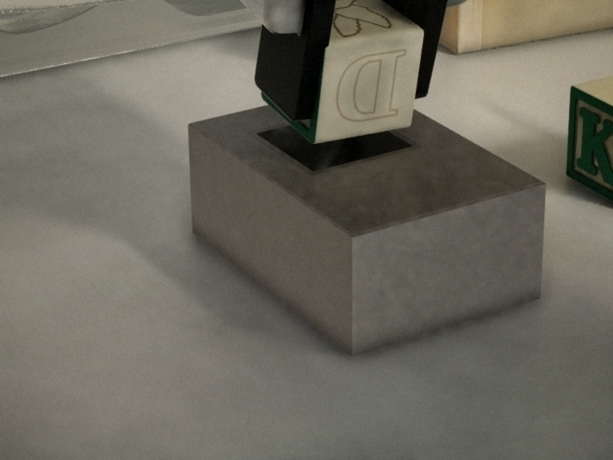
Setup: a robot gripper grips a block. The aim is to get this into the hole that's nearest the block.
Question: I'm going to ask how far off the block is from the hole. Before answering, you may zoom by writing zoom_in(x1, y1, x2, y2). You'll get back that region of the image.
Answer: zoom_in(230, 0, 550, 320)
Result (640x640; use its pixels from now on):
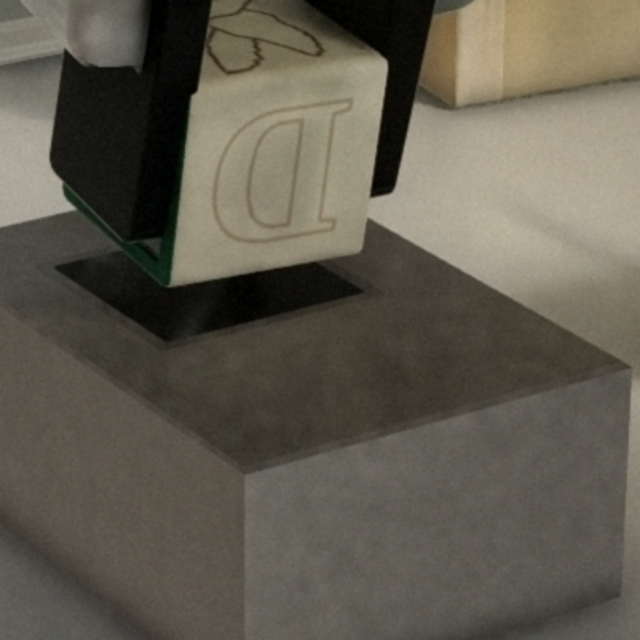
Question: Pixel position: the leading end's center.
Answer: (210, 227)
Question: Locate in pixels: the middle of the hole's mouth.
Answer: (207, 279)
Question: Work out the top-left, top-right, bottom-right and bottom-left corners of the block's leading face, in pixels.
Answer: (59, 196), (250, 165), (363, 257), (167, 293)
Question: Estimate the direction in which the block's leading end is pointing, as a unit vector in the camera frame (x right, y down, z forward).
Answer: [-0.10, 0.86, 0.50]
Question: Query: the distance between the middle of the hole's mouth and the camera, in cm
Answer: 52.2 cm
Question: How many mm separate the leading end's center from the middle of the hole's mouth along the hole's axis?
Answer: 7.4 mm
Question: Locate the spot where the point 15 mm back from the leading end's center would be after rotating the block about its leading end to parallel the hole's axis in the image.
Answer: (209, 123)
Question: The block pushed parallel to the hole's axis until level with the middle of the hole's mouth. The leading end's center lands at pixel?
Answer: (210, 277)
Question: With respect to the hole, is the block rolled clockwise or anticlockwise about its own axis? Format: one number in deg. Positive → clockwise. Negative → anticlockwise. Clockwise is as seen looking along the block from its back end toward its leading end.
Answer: 1.2
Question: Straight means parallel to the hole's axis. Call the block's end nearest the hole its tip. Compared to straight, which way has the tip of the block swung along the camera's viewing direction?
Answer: Away from the camera
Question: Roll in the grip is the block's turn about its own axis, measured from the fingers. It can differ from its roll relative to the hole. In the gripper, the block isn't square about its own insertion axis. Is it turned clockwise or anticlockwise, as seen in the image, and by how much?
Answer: clockwise, 1.6°
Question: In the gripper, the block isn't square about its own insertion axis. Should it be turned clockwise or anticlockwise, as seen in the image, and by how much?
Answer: anticlockwise, 1.6°
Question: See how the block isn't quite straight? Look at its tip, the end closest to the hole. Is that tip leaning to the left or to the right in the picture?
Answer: Left
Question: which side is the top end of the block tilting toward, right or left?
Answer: right
